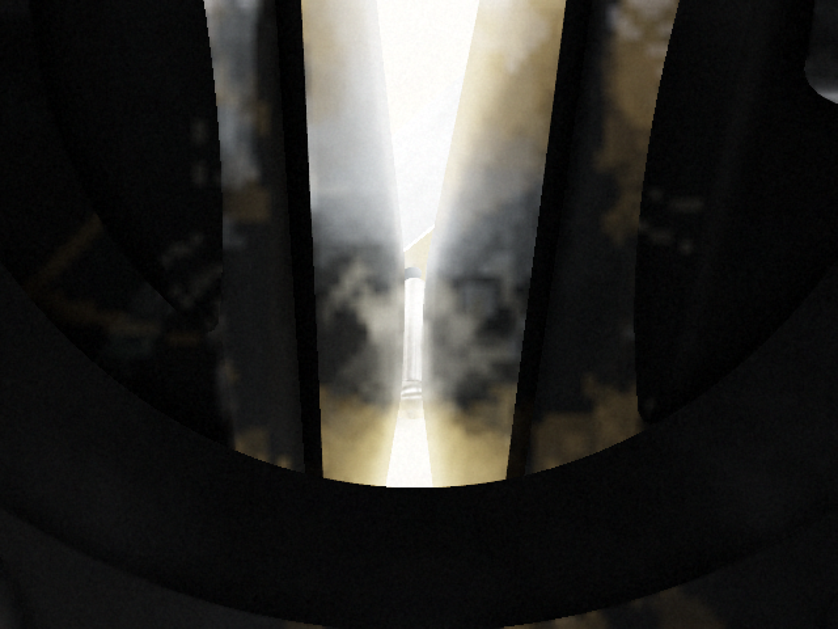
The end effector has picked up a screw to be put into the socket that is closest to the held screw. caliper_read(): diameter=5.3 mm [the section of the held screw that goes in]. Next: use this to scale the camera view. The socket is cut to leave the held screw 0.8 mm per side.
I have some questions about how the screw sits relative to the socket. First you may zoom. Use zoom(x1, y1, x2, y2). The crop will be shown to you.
zoom(360, 220, 530, 390)
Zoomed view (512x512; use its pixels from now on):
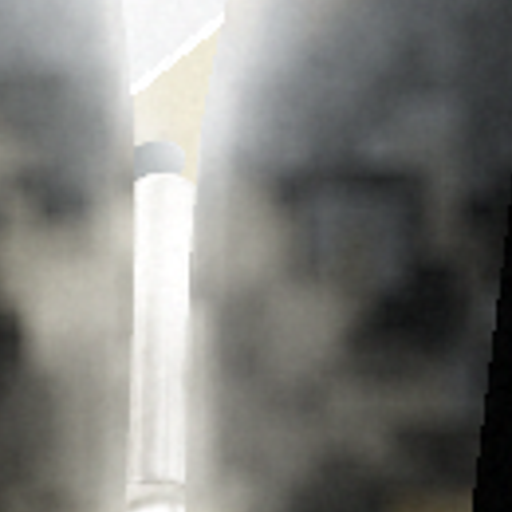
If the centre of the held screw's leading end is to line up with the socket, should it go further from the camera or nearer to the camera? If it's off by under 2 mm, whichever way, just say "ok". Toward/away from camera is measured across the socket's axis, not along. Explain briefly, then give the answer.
Leading end at [163, 192], socket at [141, 175]
Gap along the axis ≈ 2.0 mm
Pushed straight in, it lands at [151, 172]
Its miss has a component of 2.9 px further from the camera
Scale that way ≈ 8.24 px/mm
Offset = 2.9 / 8.24 = 0.4 mm
So: ok
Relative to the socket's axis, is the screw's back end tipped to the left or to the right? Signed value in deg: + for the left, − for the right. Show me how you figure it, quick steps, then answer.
Leading end at [163, 192]
20 mm back along its center line: [156, 443]
If it were straight, that would be at [298, 415]
The difference has a component of 135.0 px to the left
At about 15.89 px/mm, that's 135.0 / 15.89 = 8.5 mm
Its back end leans asin(8.5 / 20) = 25° that way, so its leading end points to the right
So: 25
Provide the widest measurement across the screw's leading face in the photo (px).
76 px
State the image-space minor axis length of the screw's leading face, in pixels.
47 px
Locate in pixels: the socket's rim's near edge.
[126, 150]
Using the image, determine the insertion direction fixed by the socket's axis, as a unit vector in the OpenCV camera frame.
[-0.43, -0.74, 0.52]
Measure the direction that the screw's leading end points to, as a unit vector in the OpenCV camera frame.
[0.02, -0.82, 0.57]
